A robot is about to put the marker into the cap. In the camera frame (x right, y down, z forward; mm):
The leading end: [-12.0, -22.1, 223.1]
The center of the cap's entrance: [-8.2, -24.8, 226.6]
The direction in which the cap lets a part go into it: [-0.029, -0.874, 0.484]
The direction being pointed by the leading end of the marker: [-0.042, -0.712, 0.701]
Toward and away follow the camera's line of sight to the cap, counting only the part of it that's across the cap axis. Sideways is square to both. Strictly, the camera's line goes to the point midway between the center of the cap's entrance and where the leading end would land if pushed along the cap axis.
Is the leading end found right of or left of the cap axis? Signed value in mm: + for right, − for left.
-4

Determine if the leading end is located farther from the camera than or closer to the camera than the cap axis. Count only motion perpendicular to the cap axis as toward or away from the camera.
Closer

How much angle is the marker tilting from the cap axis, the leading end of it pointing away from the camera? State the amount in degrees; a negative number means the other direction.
16

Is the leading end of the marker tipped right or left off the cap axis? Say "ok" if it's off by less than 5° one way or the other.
ok
